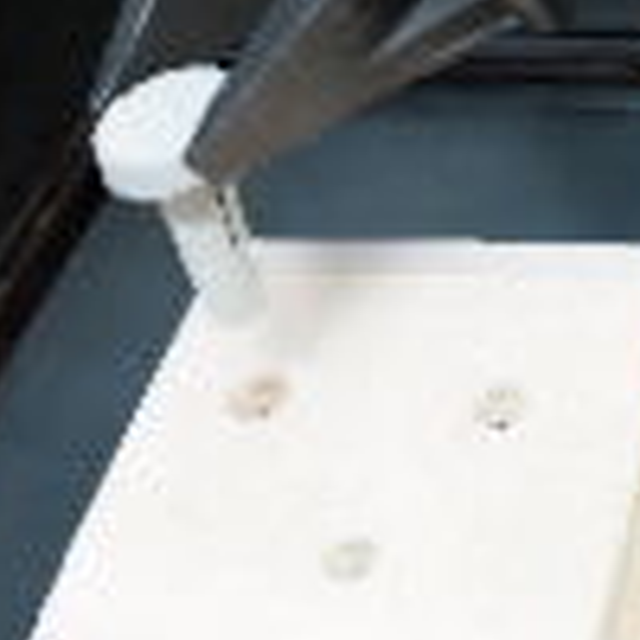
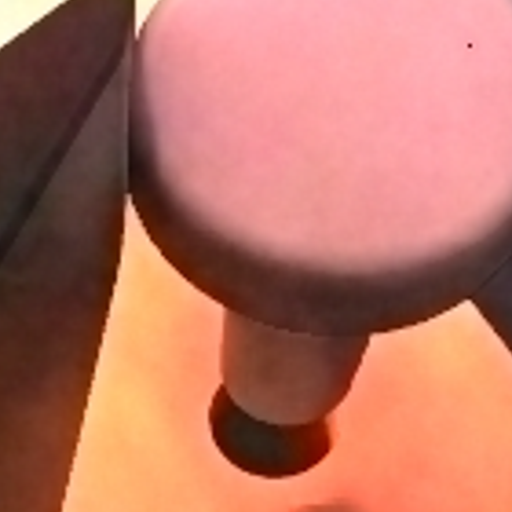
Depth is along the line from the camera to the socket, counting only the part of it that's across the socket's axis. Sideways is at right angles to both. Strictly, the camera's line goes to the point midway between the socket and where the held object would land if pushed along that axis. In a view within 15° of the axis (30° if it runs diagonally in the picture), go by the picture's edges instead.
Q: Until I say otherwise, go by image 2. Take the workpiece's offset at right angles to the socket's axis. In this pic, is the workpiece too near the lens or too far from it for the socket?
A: Too near
